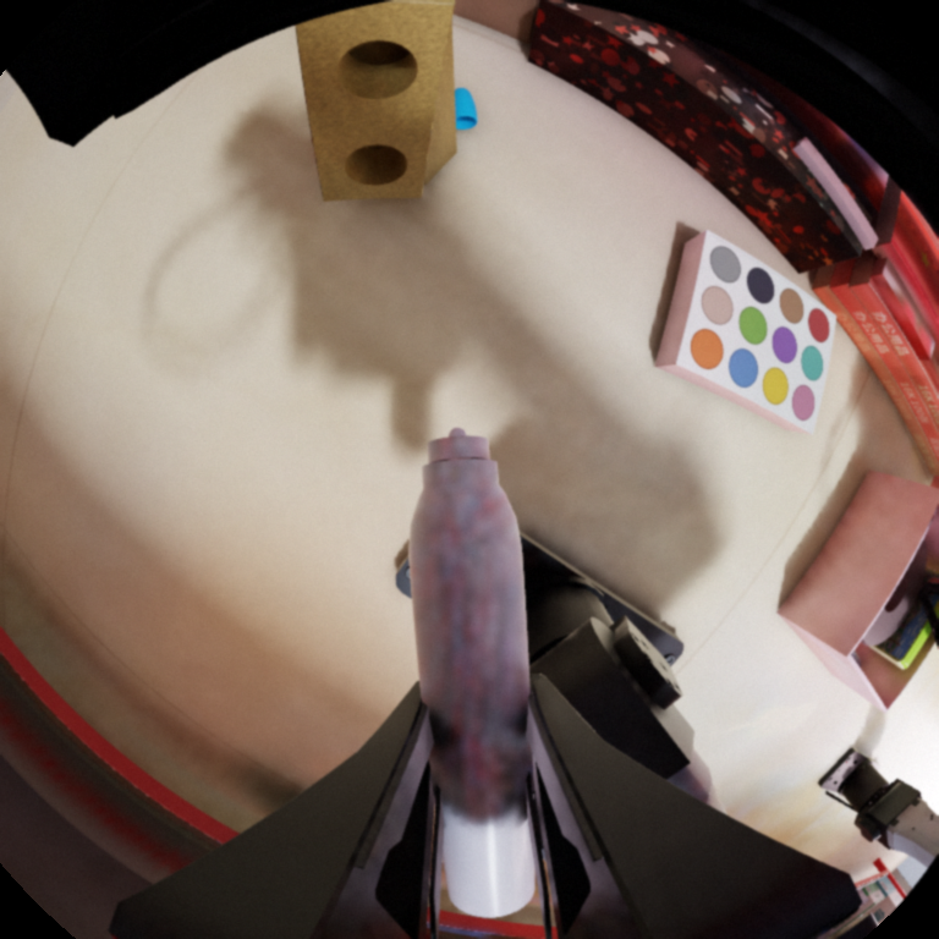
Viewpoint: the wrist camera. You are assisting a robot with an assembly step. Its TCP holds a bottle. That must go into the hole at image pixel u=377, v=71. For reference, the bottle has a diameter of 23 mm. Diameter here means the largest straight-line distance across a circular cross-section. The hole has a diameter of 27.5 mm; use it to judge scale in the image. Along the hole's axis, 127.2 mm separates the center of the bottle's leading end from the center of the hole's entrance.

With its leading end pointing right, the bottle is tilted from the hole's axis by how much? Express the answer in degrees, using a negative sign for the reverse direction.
+1
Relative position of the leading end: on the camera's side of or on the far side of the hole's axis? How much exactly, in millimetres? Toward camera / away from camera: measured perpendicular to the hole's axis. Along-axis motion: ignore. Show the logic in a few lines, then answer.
Leading end at x=456, y=427, hole at x=377, y=71
Gap along the axis ≈ 127.2 mm
Pushed straight in, it lands at x=431, y=61
Its miss has a component of 8.6 px towards the camera
Scale that way ≈ 2.16 px/mm
Offset = 8.6 / 2.16 = 4.0 mm
=> Camera's side, 4.0 mm
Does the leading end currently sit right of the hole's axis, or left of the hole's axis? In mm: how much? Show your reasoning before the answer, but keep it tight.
Leading end at x=456, y=427, hole at x=377, y=71
Gap along the axis ≈ 127.2 mm
Pushed straight in, it lands at x=431, y=61
Its miss has a component of 54.6 px right
Scale that way ≈ 2.99 px/mm
Offset = 54.6 / 2.99 = 18.3 mm
=> Right, 18.3 mm
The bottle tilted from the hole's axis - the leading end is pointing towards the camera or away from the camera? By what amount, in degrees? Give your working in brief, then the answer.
Leading end at x=456, y=427
50 mm back along its center line: x=473, y=665
If it were straight, that would be at x=475, y=657
The difference has a component of 8.3 px towards the camera
At about 1.88 px/mm, that's 8.3 / 1.88 = 4.4 mm
Its rear end leans asin(4.4 / 50) = 5° that way, so its leading end points away from the camera
=> Away, 5 degrees
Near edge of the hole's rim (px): x=376, y=40
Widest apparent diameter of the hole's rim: 81 px
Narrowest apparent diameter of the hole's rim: 58 px
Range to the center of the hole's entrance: 16.7 cm
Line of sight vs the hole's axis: 33 degrees
